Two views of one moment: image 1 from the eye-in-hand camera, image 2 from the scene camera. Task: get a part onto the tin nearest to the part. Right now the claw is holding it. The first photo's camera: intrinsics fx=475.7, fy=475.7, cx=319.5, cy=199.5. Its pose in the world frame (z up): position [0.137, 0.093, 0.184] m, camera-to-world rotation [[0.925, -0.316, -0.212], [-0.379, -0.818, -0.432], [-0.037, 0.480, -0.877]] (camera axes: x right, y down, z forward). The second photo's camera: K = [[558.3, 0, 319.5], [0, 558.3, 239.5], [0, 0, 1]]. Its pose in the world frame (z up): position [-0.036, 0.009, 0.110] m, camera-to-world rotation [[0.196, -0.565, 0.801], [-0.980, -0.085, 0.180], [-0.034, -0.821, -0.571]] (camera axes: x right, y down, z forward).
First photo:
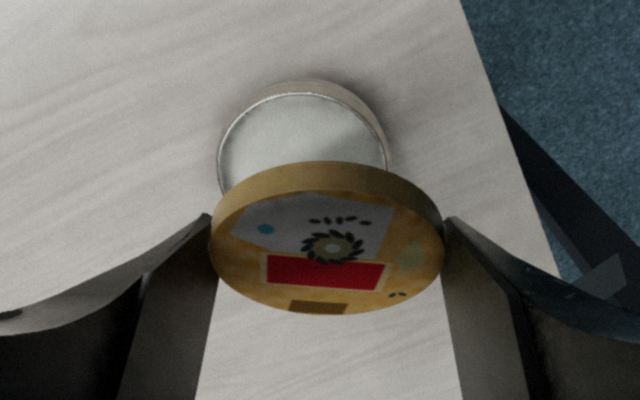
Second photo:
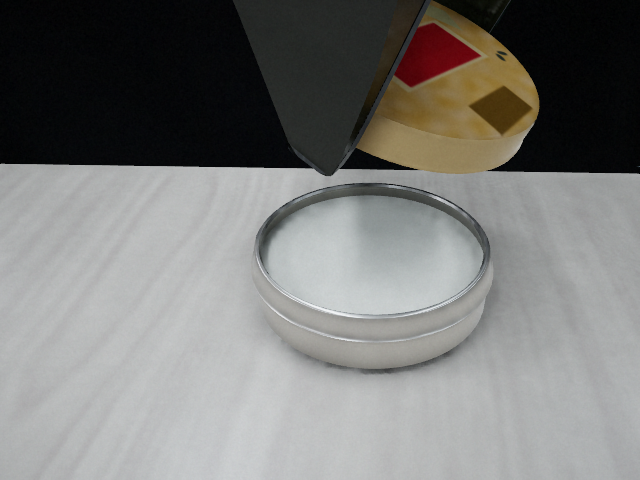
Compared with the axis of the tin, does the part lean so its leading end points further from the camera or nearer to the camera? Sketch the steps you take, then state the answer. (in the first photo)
If it were straight, the part would be seen about 33° from end-on
It's seen about 56° from end-on
Its back end leans 56 - 33 = 23° further from the camera, so its leading end points nearer to the camera
Answer: Nearer
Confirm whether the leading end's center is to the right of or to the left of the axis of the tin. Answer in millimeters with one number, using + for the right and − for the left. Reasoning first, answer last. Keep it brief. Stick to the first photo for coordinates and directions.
Leading end at (326, 238), tin at (301, 175)
Gap along the axis ≈ 42.9 mm
Pushed straight on, it lands at (329, 177)
Its miss has a component of 27.5 px to the right
Scale that way ≈ 2.59 px/mm
Offset = 27.5 / 2.59 = 10.6 mm
Answer: 10.6
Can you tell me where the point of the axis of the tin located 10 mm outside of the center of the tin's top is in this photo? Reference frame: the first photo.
(300, 187)
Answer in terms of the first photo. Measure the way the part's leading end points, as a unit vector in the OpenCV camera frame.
[0.03, -0.78, 0.63]
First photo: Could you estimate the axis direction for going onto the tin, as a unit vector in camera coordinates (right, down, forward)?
[0.04, -0.48, 0.88]
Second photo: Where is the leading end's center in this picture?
(395, 79)
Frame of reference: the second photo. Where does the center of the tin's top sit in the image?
(370, 238)
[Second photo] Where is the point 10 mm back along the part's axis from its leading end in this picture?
(411, 44)
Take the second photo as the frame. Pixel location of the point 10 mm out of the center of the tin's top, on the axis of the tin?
(370, 208)
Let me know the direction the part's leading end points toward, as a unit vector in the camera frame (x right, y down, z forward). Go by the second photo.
[-0.29, 0.65, 0.70]
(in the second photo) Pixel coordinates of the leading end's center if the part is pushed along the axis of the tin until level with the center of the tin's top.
(389, 221)
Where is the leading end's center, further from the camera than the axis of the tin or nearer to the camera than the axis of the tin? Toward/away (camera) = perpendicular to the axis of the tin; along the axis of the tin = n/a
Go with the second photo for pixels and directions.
Further
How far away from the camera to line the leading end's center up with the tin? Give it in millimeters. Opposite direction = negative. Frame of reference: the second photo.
-9.1
